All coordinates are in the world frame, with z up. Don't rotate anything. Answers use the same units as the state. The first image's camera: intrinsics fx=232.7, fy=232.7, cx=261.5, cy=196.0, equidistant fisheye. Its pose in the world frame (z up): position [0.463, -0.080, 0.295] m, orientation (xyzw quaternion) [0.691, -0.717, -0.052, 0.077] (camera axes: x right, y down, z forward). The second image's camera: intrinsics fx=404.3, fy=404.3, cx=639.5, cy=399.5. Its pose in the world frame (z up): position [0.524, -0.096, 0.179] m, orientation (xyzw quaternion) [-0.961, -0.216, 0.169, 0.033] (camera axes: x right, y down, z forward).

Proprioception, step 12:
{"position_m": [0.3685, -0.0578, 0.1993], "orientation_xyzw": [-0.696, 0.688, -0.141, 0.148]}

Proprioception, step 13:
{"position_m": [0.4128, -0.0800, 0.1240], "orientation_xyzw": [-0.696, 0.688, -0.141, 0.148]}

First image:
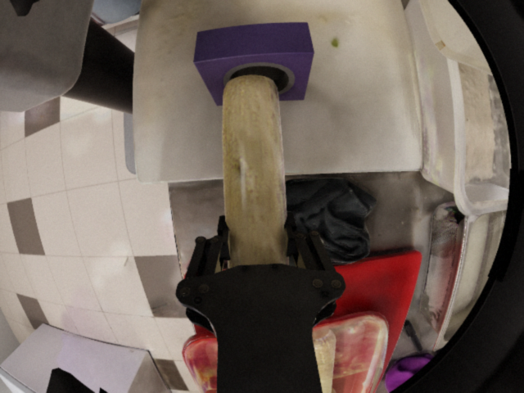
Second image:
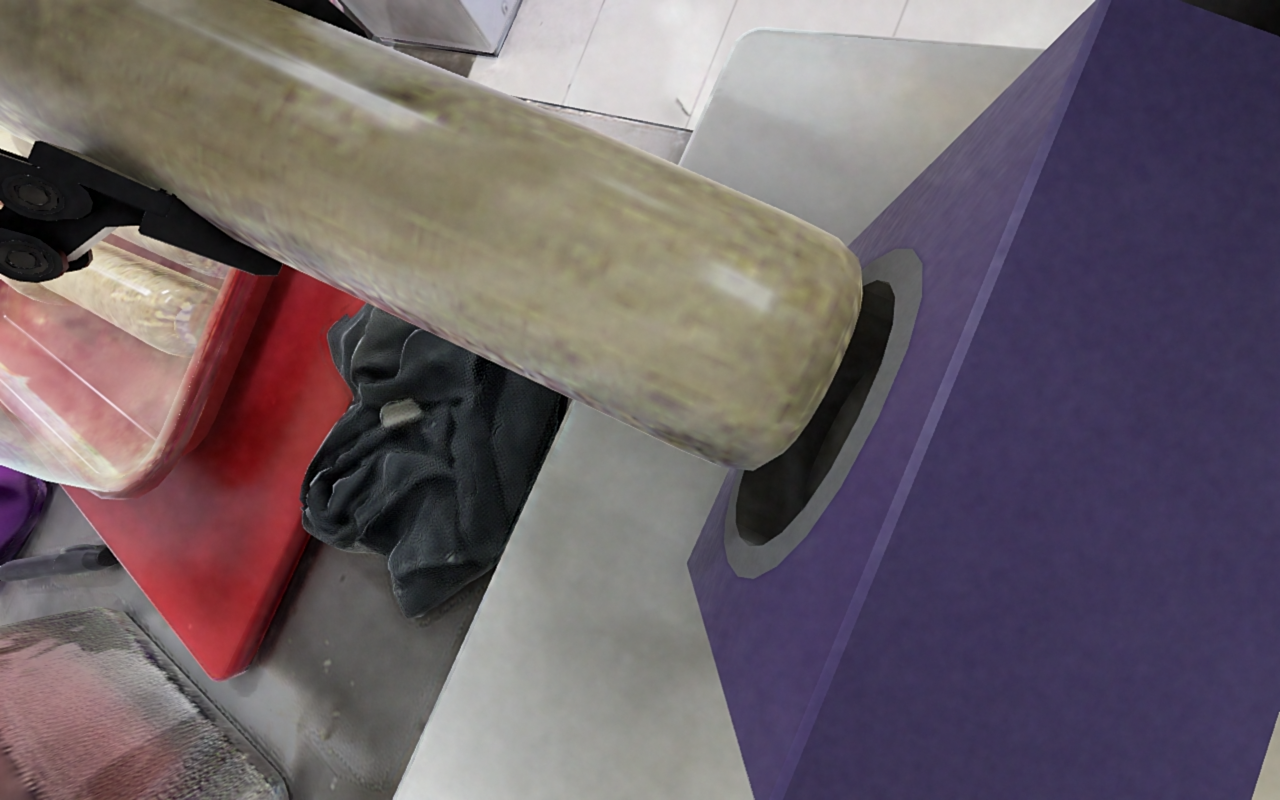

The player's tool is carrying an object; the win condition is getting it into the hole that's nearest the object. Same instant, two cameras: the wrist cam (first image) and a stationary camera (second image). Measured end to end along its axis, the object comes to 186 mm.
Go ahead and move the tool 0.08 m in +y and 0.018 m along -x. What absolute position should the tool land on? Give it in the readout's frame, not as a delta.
[0.3948, 0.0000, 0.1240]
